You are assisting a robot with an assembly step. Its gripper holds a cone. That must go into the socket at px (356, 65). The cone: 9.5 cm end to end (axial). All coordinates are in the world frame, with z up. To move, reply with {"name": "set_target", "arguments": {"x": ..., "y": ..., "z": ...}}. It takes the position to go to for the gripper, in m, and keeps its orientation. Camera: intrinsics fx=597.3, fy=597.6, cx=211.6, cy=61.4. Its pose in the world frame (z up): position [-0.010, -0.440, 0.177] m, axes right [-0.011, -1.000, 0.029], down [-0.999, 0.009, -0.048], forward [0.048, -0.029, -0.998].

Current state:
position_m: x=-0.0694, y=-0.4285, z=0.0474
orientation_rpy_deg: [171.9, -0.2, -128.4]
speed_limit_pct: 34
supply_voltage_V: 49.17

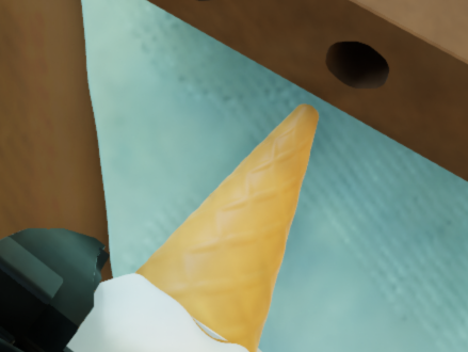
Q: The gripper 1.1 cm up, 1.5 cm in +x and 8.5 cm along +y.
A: {"name": "set_target", "arguments": {"x": -0.0544, "y": -0.3435, "z": 0.0584}}
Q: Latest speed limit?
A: 34%
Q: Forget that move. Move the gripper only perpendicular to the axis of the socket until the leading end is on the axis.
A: {"name": "set_target", "arguments": {"x": -0.0627, "y": -0.4346, "z": 0.0611}}
